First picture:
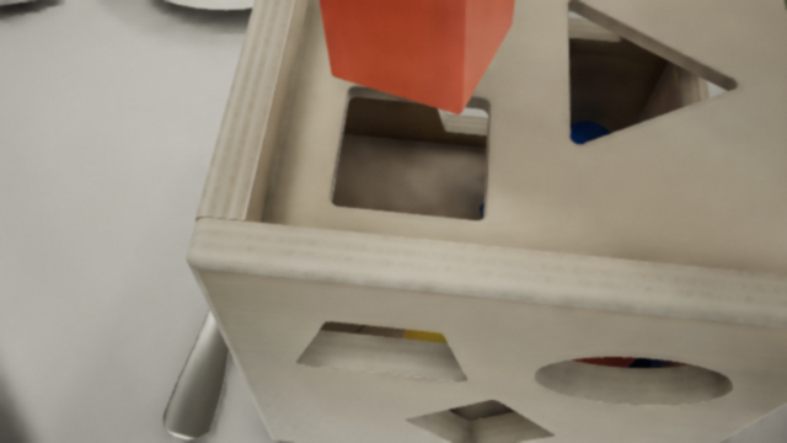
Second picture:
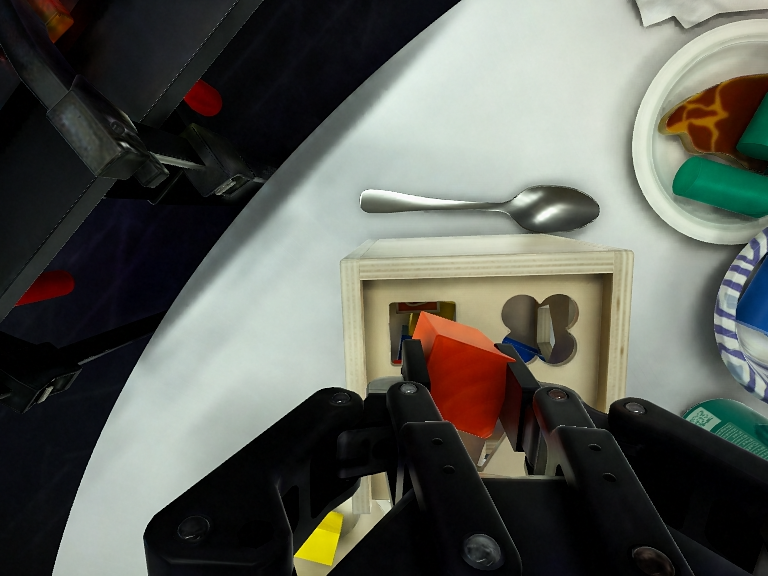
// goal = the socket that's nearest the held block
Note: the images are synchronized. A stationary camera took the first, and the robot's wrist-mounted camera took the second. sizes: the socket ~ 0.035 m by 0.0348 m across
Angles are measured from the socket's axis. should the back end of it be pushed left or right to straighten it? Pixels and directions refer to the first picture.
right

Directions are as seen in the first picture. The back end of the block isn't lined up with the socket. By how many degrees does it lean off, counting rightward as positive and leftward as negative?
-5°

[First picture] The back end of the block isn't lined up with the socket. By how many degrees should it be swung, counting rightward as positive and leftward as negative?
+5°

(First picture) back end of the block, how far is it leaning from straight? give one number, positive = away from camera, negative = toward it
+4°

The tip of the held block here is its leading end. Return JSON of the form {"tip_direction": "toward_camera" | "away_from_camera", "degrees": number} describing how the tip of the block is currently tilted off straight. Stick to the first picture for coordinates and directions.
{"tip_direction": "toward_camera", "degrees": 4}

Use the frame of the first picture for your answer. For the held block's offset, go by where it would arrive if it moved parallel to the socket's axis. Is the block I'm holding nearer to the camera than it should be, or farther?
It's farther than it should be.

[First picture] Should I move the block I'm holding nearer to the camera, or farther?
I should move it nearer.

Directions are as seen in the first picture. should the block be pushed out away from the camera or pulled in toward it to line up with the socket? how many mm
pulled in toward the camera, 7 mm

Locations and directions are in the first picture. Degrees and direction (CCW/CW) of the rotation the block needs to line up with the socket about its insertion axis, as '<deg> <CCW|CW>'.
20 CCW
